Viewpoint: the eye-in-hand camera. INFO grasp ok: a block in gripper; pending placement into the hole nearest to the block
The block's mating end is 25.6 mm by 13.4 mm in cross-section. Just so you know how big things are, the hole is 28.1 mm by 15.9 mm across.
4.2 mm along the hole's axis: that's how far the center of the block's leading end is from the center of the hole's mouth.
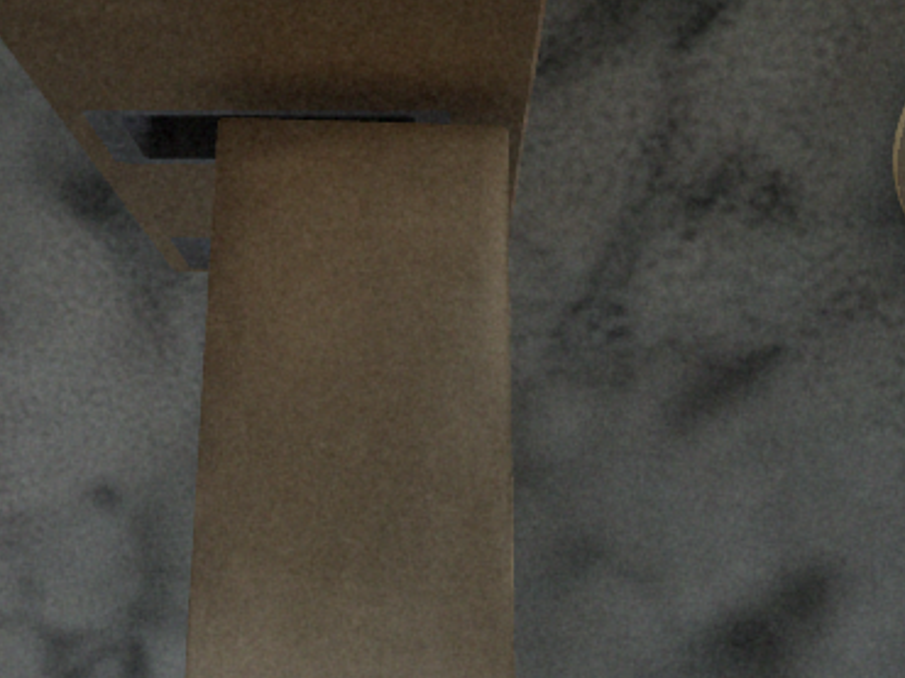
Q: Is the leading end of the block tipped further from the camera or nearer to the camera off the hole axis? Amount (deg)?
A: further, 8.3°

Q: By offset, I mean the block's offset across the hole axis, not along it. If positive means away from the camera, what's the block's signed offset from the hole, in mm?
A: -12.2 mm

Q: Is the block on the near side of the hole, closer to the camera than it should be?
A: Yes

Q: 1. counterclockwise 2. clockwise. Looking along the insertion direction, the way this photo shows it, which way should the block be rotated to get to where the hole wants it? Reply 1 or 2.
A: 1

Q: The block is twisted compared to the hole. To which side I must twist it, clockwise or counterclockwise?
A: Counterclockwise
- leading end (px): (360, 149)
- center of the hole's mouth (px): (273, 138)
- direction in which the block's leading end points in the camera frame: [0.04, -0.91, 0.42]
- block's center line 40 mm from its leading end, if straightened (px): (353, 604)
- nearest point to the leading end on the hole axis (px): (272, 179)
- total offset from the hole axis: 14.7 mm
